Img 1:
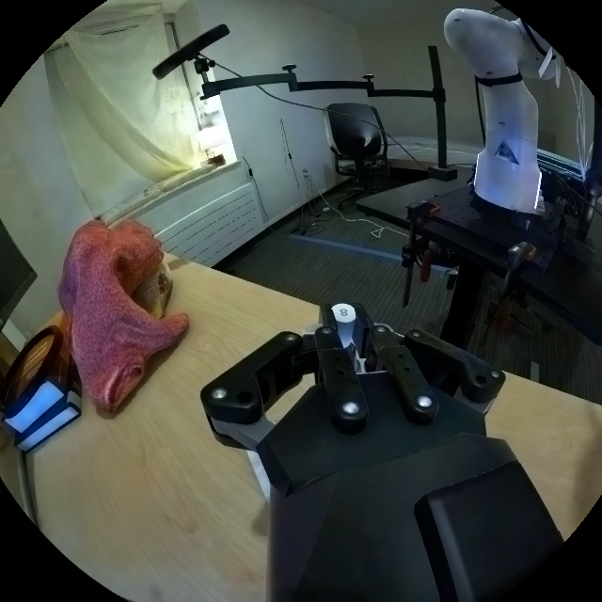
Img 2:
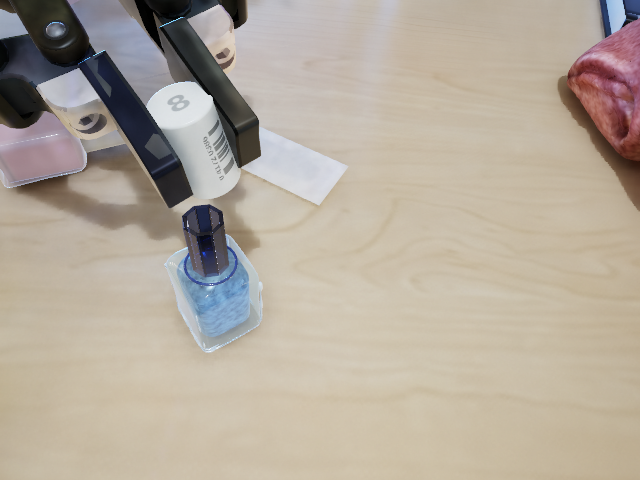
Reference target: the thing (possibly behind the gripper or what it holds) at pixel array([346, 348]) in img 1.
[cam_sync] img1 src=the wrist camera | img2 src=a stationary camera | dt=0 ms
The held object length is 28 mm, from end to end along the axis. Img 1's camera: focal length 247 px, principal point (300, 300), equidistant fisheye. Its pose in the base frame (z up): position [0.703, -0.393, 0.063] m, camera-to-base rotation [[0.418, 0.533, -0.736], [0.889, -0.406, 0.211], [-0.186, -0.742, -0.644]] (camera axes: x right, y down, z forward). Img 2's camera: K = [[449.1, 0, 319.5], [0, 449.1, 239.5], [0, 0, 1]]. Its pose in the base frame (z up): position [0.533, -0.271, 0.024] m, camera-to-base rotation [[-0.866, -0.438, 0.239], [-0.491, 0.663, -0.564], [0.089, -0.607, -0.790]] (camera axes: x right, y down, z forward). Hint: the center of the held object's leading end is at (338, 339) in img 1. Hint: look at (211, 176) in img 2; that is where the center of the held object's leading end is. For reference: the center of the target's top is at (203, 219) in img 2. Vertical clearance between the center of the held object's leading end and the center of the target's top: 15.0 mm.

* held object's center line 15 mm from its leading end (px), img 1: (341, 325)
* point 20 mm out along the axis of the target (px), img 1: (345, 331)
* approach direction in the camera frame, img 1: [0.19, 0.74, 0.64]
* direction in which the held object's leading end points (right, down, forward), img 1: [-0.01, 0.73, 0.69]
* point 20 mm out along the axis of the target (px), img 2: (194, 174)
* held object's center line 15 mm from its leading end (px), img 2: (194, 139)
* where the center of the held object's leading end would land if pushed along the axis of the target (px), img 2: (216, 209)
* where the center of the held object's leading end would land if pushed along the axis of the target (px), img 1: (340, 351)

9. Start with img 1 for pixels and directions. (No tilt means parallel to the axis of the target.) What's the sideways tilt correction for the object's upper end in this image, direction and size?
Left, 11.6°

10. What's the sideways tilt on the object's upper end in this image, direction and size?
Right, 11.6°

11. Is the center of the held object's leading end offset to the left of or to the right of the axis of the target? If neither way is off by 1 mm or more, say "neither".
left

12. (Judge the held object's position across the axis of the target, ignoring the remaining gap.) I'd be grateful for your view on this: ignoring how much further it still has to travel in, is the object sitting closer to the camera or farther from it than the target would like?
closer

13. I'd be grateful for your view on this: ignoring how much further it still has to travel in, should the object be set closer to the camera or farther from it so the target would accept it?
farther

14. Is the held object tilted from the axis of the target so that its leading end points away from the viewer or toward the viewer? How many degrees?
2.0 deg away
